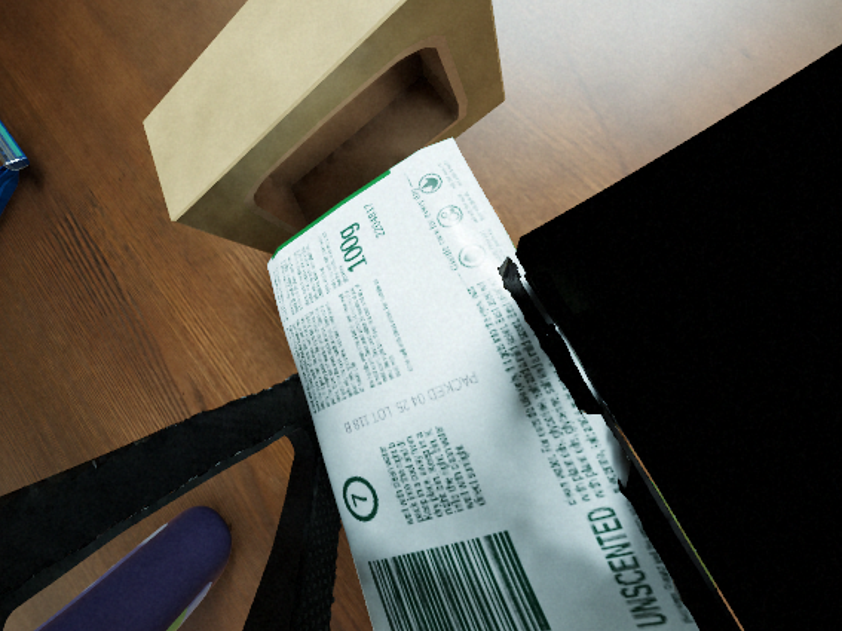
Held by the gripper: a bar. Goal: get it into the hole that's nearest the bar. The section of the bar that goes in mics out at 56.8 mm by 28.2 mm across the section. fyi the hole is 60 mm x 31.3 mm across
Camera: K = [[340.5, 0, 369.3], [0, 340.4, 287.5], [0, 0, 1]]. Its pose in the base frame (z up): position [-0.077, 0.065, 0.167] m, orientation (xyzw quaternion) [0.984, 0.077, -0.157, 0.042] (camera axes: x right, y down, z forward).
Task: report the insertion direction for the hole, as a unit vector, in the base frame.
[-0.64, 0.73, -0.25]
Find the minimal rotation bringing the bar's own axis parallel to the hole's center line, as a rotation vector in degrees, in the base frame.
[0, 2, 4]
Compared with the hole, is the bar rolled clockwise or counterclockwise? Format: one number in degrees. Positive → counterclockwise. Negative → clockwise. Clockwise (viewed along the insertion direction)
1
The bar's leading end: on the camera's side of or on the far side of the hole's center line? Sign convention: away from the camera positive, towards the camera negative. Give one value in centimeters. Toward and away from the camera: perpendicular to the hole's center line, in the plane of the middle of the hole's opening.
0.14
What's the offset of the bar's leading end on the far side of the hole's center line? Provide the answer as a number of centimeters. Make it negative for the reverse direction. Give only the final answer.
0.14
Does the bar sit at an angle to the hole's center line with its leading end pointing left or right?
right
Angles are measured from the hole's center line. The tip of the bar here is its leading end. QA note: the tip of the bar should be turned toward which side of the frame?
Left
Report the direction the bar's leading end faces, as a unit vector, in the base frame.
[-0.58, 0.77, -0.27]
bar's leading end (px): [367, 219]
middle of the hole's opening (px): [356, 156]
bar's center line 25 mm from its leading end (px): [404, 303]
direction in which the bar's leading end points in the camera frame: [-0.35, -0.87, 0.35]
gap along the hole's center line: 1.81 cm
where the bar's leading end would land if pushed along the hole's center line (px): [339, 170]
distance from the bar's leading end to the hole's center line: 0.61 cm
